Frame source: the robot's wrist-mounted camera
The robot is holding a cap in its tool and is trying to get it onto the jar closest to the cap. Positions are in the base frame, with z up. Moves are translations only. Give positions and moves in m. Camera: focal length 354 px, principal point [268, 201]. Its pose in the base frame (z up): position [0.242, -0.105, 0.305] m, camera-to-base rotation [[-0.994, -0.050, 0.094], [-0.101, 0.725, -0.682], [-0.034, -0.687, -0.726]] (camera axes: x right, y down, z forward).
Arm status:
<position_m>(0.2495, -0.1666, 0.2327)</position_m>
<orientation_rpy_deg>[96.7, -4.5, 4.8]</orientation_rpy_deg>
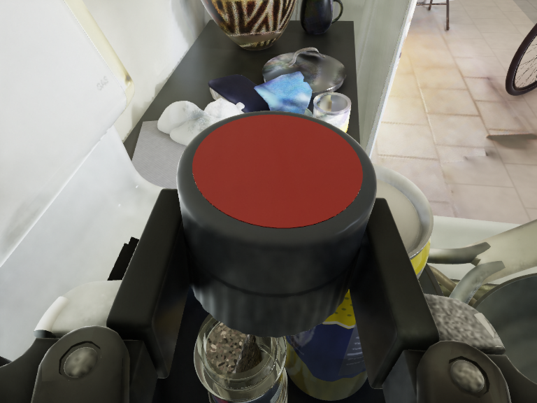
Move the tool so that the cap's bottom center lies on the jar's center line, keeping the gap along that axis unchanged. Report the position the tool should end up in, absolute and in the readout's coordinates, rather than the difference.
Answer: (0.2653, -0.1700, 0.2327)

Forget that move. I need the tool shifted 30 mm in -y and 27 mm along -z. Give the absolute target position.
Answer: (0.2495, -0.1966, 0.2057)

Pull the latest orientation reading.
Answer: [96.7, -4.5, 4.8]
